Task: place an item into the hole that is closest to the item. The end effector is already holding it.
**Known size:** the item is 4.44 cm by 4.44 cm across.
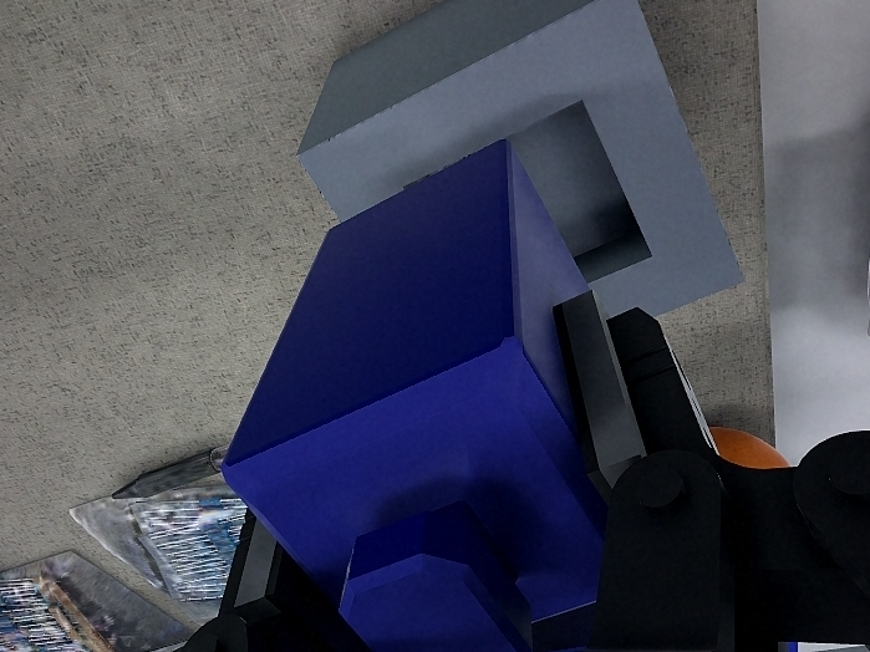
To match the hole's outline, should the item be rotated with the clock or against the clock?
with
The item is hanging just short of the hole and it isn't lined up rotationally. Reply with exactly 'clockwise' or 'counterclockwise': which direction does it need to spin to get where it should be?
clockwise
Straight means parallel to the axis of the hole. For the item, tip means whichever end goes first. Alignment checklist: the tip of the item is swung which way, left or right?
right
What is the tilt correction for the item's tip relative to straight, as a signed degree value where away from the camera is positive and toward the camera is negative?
-6°
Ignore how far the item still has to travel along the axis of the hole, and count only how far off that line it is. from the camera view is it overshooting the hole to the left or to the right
to the left
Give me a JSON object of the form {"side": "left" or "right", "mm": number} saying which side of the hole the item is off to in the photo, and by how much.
{"side": "left", "mm": 17}
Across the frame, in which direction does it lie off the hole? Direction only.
left
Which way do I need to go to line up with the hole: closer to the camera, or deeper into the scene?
Deeper into the scene.
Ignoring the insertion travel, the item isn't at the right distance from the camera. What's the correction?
Move it farther from the camera.
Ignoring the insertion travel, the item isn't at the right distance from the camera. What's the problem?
It's too close to the camera.
